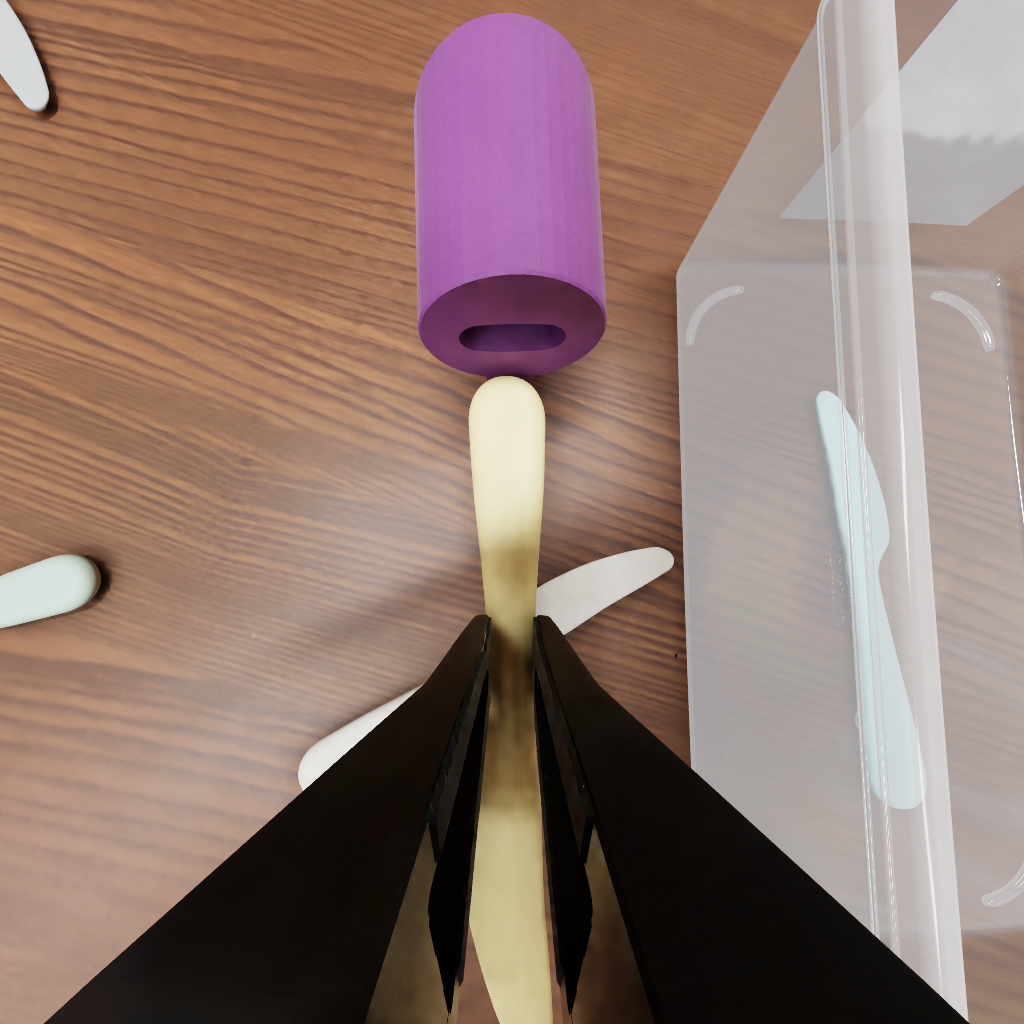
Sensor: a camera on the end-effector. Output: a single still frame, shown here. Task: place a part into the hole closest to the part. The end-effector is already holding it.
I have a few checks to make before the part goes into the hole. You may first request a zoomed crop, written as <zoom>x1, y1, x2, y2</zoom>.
<zoom>190, 190, 670, 670</zoom>
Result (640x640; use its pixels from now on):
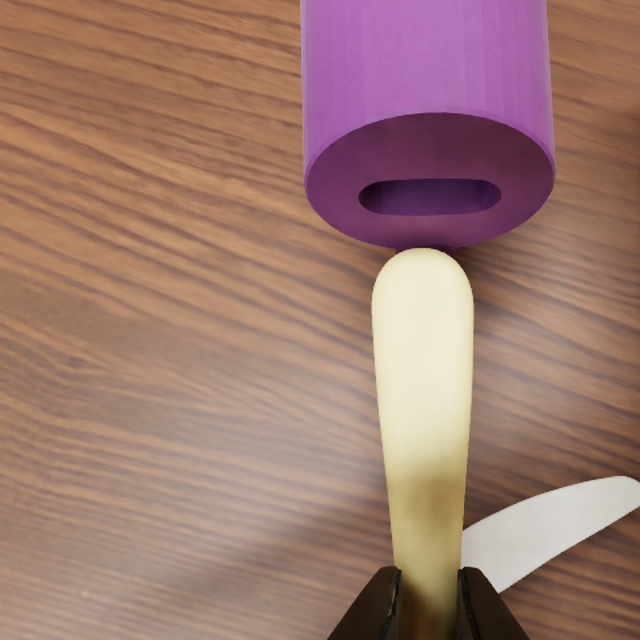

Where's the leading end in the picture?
[421, 250]

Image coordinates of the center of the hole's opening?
[430, 198]

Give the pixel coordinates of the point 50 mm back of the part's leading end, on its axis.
[427, 474]

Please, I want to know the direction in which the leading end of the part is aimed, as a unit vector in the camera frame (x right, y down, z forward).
[-0.03, -0.99, 0.12]

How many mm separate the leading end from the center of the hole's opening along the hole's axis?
2.2 mm

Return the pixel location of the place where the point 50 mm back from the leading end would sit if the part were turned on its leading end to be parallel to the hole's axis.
[429, 474]

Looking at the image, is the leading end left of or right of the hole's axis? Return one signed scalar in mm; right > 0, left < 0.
-2.2

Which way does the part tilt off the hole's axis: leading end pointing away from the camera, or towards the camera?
away

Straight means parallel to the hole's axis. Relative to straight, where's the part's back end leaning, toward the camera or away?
It's leaning toward the camera.

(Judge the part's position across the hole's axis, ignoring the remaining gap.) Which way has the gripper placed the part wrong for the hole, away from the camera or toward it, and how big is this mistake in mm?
Away from the camera, 17.3 mm.
